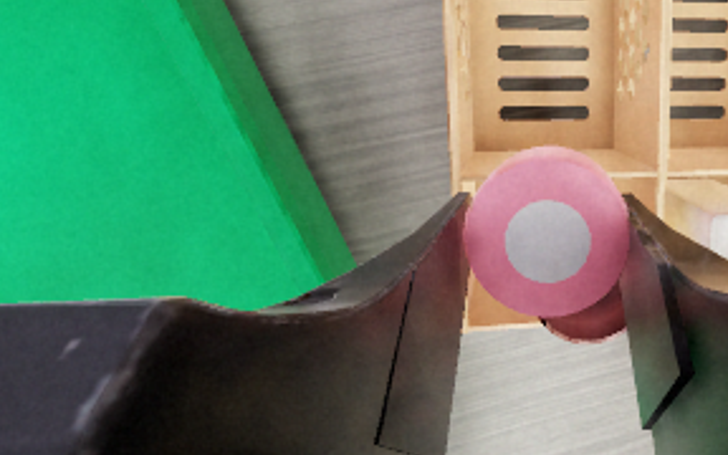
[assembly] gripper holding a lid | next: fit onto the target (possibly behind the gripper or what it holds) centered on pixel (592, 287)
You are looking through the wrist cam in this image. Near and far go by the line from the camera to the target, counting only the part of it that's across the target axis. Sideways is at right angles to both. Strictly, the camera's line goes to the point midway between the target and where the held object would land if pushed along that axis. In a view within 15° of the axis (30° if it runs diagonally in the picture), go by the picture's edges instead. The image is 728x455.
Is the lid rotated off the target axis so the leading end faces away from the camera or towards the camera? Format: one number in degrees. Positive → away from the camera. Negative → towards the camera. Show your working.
Leading end at [549, 217]
20 mm back along its center line: [548, 236]
If it were straight, that would be at [556, 236]
The difference has a component of 3.0 px towards the camera
At about 3.61 px/mm, that's 3.0 / 3.61 = 0.8 mm
Its back end leans asin(0.8 / 20) = 2° that way, so its leading end points away from the camera
Answer: +2
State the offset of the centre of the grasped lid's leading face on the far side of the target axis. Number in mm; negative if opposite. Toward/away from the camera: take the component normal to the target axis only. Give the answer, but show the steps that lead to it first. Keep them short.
Leading end at [549, 217], target at [592, 287]
Gap along the axis ≈ 6.8 mm
Pushed straight on, it lands at [548, 212]
Its miss has a component of 85.8 px towards the camera
Scale that way ≈ 2.9 px/mm
Offset = 85.8 / 2.9 = 29.6 mm
Answer: -29.6
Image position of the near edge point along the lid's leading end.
[522, 150]
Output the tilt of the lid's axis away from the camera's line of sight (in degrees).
14
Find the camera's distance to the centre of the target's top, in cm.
16.2 cm
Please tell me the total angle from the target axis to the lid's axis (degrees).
6
